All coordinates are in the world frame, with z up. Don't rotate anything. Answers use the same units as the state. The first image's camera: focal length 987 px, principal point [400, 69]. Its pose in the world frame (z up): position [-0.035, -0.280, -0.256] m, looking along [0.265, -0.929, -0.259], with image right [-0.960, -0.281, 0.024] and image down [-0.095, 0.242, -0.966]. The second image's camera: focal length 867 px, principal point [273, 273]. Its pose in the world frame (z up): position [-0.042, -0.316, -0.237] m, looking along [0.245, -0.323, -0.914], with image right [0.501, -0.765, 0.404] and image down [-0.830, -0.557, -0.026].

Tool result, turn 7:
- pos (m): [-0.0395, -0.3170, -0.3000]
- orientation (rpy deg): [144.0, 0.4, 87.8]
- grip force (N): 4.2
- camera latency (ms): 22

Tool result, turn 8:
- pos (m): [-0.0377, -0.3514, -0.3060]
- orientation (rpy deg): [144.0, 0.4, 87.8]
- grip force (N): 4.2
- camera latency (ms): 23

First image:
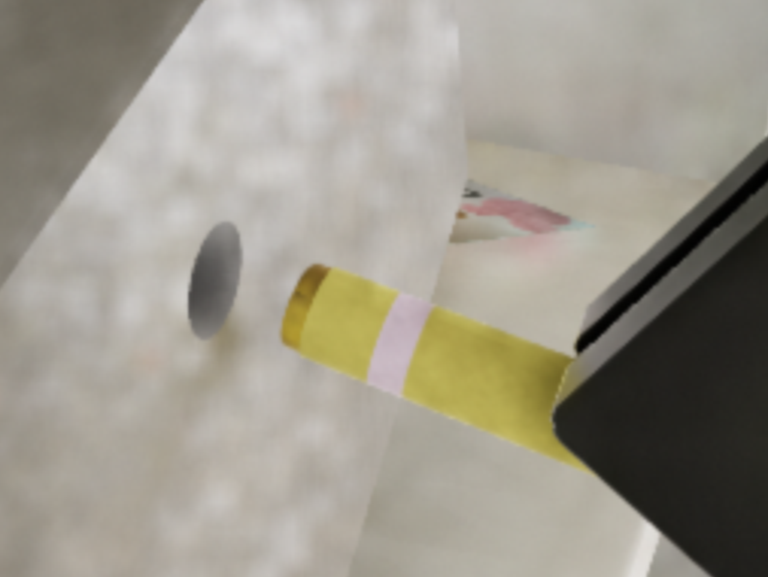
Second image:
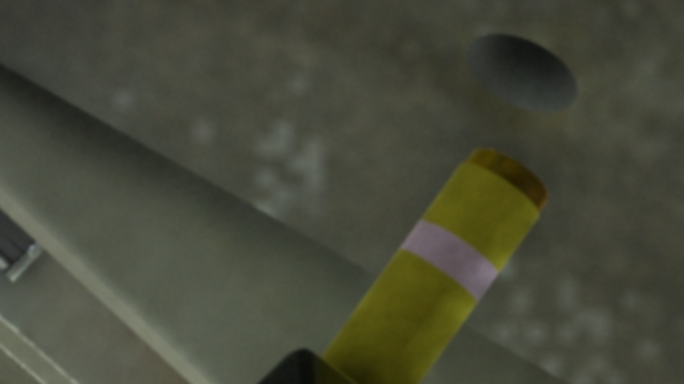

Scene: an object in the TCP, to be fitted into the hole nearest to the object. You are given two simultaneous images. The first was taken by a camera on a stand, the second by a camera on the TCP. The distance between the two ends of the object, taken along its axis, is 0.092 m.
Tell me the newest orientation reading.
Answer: [144.0, 0.4, 87.8]
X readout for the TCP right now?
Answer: -0.0377
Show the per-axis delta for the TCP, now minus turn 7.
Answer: [0.0018, -0.0344, -0.0060]
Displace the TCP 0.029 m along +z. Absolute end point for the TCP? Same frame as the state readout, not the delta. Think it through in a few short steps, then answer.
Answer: Now at [-0.0377, -0.3514, -0.3060]
Move by [0.0000, 0.0000, 0.0290]
x: -0.0377 + 0.0000 = -0.0377
y: -0.3514 + 0.0000 = -0.3514
z: -0.3060 + 0.0290 = -0.2770
=> [-0.0377, -0.3514, -0.2770]
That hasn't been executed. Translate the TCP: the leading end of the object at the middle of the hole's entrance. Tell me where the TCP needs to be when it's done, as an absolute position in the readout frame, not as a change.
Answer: [-0.0333, -0.3452, -0.3016]
